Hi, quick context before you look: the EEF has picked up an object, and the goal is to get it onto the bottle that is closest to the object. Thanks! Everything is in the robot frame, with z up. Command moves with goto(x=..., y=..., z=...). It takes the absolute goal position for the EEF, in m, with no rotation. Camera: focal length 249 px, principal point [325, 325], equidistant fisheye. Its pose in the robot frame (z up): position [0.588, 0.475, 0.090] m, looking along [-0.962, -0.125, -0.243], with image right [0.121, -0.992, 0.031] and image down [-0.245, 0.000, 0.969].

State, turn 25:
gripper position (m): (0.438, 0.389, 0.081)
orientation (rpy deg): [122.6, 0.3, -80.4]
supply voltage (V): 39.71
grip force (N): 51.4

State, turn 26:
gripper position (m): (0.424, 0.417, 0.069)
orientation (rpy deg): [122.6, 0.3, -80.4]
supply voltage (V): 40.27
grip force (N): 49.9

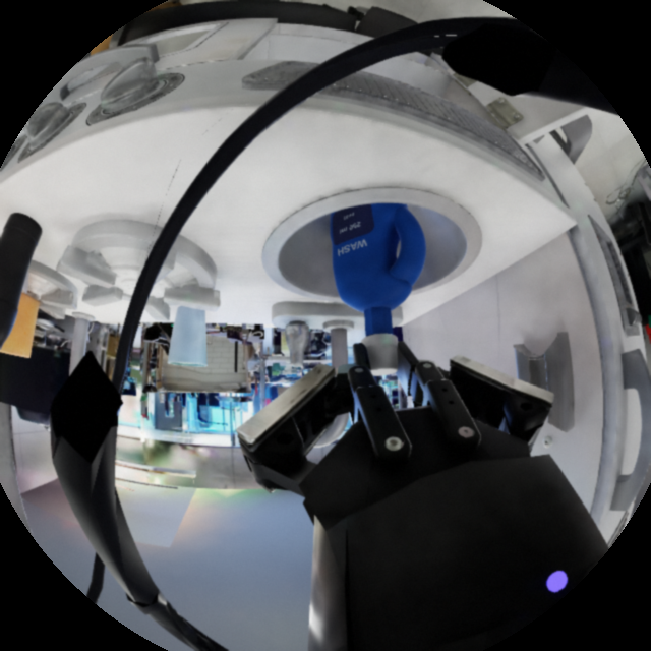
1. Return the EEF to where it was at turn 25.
goto(x=0.438, y=0.389, z=0.081)

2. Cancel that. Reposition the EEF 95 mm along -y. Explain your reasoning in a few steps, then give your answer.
Now at (0.424, 0.417, 0.069)
Move by (0.000, -0.095, 0.000)
x: 0.424 + 0.000 = 0.424
y: 0.417 - 0.095 = 0.322
z: 0.069 + 0.000 = 0.069
So: goto(x=0.424, y=0.322, z=0.069)
